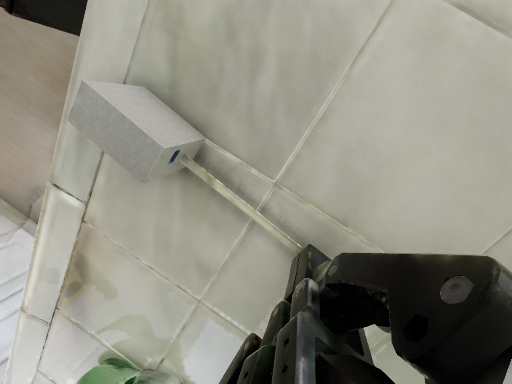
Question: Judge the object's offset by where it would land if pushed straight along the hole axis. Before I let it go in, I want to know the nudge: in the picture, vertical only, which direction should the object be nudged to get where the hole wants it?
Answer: Down

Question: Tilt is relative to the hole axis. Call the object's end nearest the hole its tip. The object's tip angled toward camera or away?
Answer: toward

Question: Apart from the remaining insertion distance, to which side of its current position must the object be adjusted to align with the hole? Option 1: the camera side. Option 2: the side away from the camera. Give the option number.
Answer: 1

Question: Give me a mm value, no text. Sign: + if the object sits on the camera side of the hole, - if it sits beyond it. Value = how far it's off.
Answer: -9
